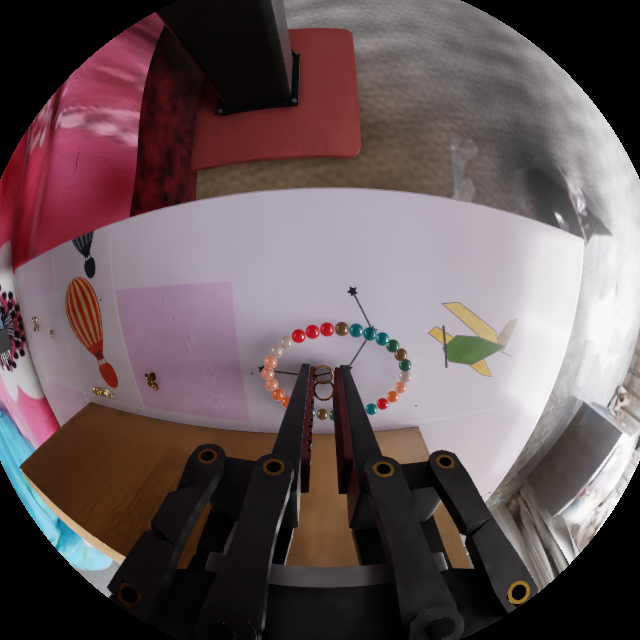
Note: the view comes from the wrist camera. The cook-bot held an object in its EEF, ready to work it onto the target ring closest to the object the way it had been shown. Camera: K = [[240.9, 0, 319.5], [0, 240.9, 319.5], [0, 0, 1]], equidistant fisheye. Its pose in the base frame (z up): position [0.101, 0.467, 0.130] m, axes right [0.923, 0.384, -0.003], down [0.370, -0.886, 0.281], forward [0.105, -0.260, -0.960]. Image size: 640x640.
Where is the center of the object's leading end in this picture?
(323, 389)

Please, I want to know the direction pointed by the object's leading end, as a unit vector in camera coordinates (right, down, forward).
[-0.01, 0.10, 0.99]

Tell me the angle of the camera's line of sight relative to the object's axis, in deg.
11

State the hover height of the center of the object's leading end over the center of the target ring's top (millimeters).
5

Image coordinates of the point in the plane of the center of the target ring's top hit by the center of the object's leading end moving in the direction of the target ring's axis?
(323, 385)

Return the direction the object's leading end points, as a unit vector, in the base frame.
[0.14, -0.35, -0.93]

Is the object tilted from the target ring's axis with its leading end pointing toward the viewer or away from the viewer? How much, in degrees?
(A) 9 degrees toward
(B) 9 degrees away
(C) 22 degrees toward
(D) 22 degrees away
D

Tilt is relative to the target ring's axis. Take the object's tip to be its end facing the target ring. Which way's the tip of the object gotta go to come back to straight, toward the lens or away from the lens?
Toward

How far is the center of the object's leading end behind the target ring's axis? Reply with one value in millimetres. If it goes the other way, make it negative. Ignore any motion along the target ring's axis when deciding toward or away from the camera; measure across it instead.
6

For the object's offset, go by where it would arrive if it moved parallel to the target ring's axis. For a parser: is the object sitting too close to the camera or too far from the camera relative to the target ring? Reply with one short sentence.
It is too far from the camera.

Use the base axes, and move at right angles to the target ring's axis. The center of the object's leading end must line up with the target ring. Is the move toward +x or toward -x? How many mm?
2 mm -x

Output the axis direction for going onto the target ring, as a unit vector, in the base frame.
[0.00, 0.00, -1.00]

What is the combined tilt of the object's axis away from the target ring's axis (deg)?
22
